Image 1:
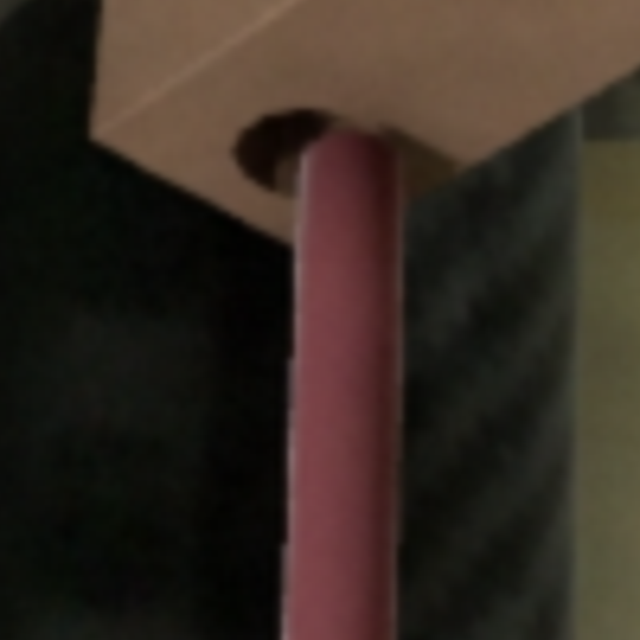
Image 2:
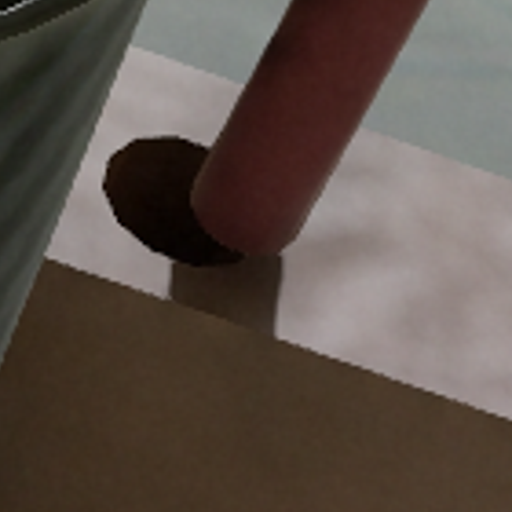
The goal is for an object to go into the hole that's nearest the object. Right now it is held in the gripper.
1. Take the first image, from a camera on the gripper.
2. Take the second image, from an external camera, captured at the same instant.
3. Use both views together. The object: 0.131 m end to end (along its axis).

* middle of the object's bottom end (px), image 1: [352, 153]
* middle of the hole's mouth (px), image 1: [310, 155]
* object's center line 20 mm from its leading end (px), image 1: [347, 358]
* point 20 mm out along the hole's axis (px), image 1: [297, 358]
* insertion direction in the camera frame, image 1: [0.06, -0.92, 0.38]
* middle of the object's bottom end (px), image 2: [239, 219]
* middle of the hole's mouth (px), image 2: [185, 200]
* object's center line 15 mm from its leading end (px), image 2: [311, 88]
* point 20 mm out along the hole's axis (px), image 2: [275, 20]
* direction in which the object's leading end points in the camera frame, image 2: [-0.37, 0.63, 0.68]
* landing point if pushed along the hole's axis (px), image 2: [234, 230]
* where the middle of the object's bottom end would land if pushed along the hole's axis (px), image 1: [353, 141]
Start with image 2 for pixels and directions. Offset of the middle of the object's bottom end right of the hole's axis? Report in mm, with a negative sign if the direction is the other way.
+4.3
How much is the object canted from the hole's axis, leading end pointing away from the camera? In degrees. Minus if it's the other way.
0
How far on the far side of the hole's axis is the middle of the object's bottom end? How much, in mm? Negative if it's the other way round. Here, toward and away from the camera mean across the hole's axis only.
-0.5
